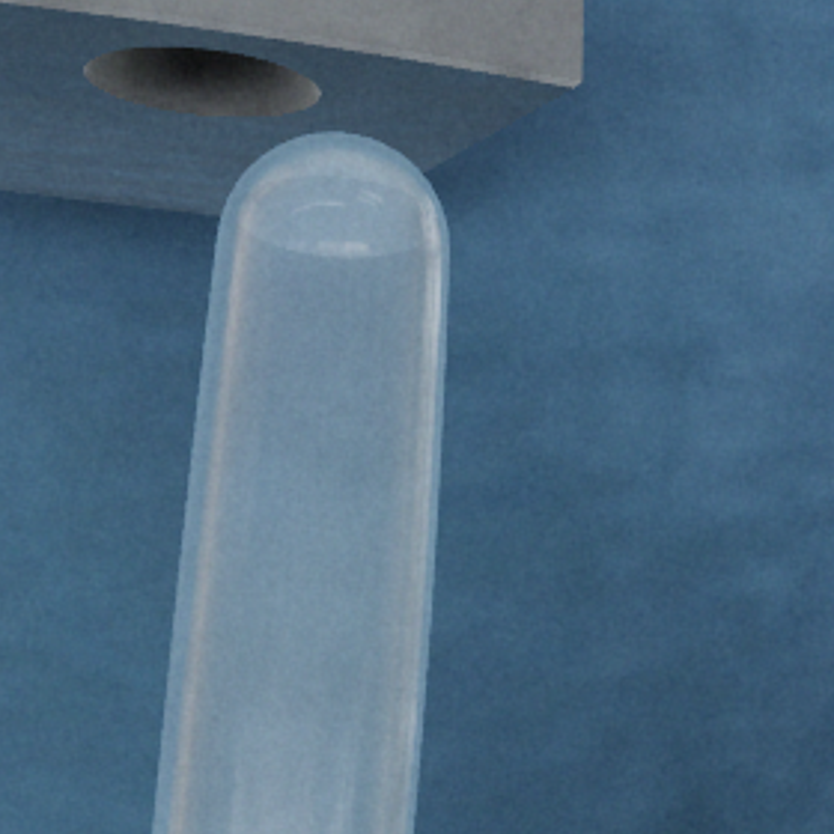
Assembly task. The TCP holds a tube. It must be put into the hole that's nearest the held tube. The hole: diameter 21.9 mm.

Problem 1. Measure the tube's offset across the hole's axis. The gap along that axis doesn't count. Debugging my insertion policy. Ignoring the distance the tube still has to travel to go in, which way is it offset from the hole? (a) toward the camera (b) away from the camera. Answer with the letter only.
b
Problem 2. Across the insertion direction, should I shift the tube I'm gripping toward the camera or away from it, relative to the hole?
I should shift it toward the camera.
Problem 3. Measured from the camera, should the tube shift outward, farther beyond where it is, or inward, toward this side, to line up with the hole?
Inward
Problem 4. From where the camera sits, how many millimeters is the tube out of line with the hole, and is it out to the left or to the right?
13.4 mm, to the right
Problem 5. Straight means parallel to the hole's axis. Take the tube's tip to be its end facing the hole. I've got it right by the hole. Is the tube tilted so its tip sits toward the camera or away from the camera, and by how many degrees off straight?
Tip away from the camera, 13.3°
